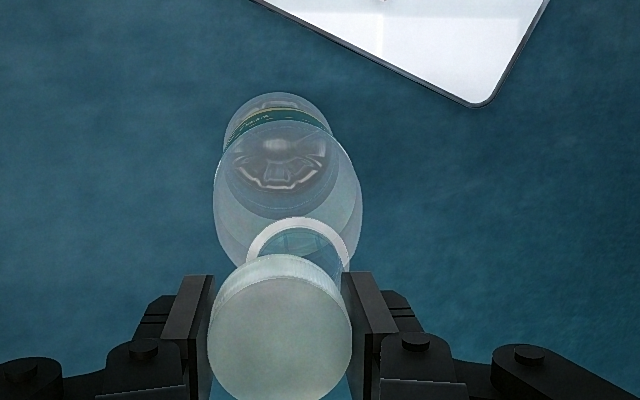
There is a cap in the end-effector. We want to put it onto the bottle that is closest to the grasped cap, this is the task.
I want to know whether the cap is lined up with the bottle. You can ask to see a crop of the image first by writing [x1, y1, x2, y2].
[120, 120, 400, 400]
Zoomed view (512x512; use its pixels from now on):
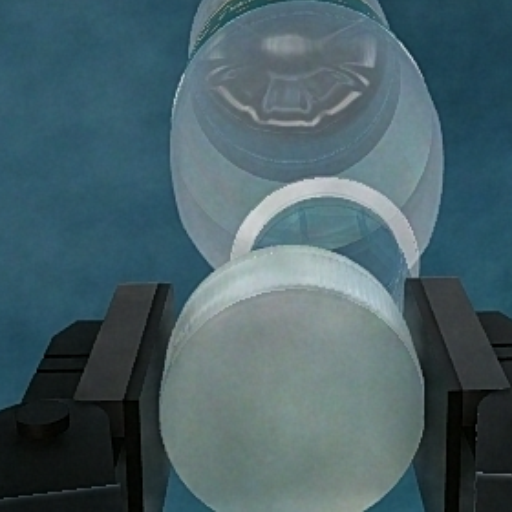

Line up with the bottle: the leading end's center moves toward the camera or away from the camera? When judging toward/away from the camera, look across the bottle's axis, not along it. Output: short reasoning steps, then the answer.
Leading end at (290, 357), bottle at (331, 310)
Gap along the axis ≈ 24.0 mm
Pushed straight on, it lands at (285, 286)
Its miss has a component of 28.3 px toward the camera
Scale that way ≈ 6.22 px/mm
Offset = 28.3 / 6.22 = 4.5 mm
Answer: away

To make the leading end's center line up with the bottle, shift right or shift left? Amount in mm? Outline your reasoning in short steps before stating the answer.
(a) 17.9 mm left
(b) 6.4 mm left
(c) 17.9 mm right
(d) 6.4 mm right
Leading end at (290, 357), bottle at (331, 310)
Gap along the axis ≈ 24.0 mm
Pushed straight on, it lands at (285, 286)
Its miss has a component of 42.8 px left
Scale that way ≈ 6.71 px/mm
Offset = 42.8 / 6.71 = 6.4 mm
Answer: d

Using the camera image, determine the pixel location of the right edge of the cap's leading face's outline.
(407, 343)

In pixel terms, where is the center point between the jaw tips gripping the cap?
(290, 368)

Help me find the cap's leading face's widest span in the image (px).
238 px

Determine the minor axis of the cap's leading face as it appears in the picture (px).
219 px

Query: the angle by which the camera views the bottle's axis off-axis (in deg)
23°

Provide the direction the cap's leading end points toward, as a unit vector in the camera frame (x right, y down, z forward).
[-0.09, -0.23, 0.97]
